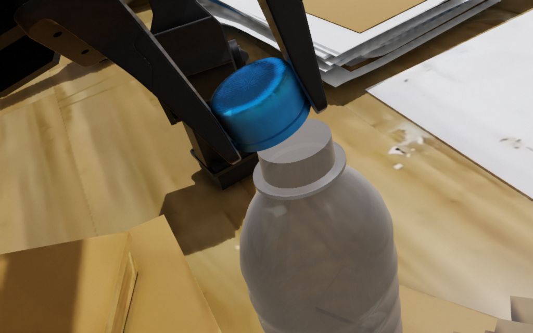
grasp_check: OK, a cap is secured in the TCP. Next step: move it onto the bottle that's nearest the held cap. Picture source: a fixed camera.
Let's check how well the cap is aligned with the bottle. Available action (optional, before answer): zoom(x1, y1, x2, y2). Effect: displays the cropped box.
zoom(210, 60, 400, 250)
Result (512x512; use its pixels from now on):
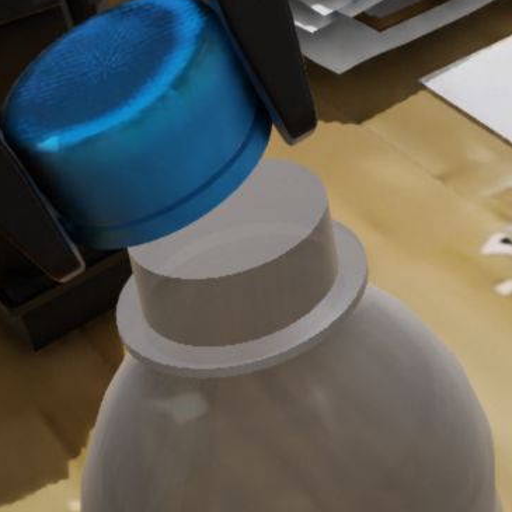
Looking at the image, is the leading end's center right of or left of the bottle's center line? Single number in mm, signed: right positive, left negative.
-6
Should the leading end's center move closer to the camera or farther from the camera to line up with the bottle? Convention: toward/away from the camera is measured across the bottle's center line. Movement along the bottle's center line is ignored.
closer
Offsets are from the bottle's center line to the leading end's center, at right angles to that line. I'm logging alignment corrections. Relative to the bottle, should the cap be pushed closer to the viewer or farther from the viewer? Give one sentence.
It should be pushed closer to the viewer.
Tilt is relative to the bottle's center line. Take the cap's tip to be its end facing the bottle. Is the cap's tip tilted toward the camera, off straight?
No.
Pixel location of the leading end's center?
(160, 162)
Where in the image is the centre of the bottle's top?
(225, 215)
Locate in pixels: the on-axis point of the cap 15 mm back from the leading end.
(107, 75)
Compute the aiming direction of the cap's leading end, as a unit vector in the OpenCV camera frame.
[0.45, 0.68, 0.58]
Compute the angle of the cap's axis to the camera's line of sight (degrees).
58°
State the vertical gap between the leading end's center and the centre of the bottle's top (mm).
4 mm
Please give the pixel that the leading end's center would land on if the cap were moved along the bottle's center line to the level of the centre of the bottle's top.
(168, 188)
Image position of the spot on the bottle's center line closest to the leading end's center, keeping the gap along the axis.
(217, 188)
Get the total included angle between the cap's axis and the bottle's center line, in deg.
12°
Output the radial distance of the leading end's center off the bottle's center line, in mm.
12 mm
